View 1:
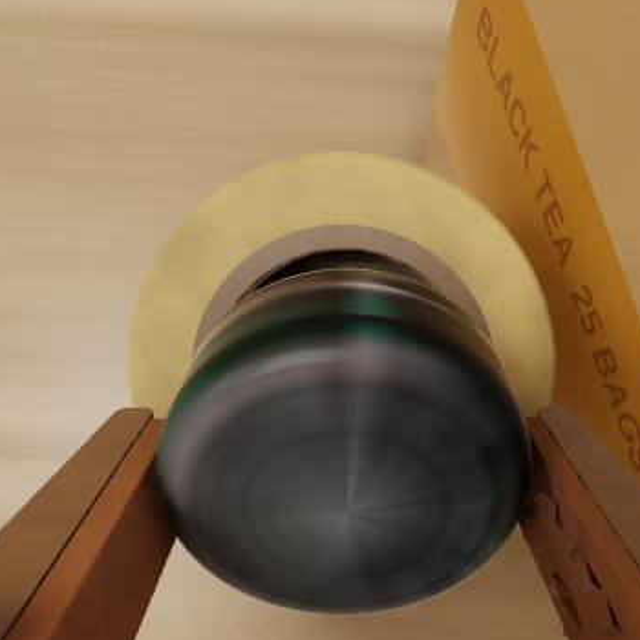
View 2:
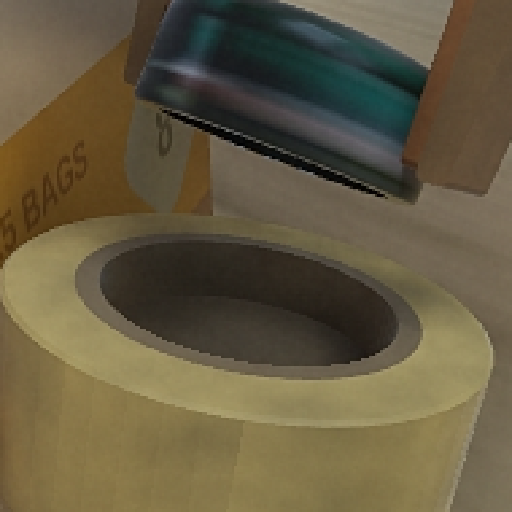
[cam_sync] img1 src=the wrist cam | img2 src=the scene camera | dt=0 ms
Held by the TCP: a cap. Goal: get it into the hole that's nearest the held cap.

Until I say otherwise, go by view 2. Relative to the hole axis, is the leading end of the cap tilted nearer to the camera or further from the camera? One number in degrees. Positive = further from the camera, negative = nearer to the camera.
-17

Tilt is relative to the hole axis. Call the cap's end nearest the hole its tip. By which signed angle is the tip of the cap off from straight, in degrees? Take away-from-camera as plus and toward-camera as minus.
-17°

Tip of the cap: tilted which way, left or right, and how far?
11° to the left

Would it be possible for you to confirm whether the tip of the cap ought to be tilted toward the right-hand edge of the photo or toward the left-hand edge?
It ought to be tilted toward the right-hand edge.

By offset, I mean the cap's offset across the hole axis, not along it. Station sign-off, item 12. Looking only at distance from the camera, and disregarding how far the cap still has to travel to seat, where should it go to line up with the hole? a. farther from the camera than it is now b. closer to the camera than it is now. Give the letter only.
b

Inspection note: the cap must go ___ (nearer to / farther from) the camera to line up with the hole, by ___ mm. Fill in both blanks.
Nearer to, 1 mm
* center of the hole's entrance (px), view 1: (345, 385)
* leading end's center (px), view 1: (348, 422)
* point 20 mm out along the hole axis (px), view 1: (344, 416)
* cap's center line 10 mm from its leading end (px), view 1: (349, 472)
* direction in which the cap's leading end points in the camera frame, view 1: [-0.04, -0.57, 0.82]
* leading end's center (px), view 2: (273, 154)
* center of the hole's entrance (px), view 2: (249, 295)
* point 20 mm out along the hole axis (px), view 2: (273, 163)
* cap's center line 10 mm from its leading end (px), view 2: (300, 84)
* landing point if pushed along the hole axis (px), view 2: (248, 293)
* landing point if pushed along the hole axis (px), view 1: (349, 387)

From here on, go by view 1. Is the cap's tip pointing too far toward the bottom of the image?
No

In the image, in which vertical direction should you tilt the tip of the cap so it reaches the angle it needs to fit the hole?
Down
